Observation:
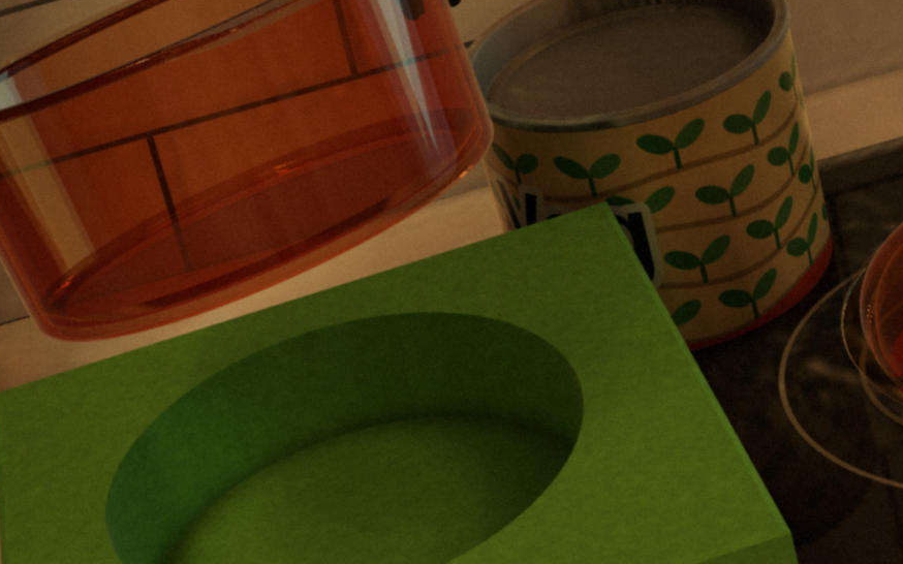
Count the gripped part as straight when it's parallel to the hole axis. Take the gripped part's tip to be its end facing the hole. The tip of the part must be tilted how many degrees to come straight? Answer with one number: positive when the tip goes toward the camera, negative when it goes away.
-16°

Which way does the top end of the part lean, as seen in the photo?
Left

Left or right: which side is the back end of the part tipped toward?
Left

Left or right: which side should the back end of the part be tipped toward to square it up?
Right
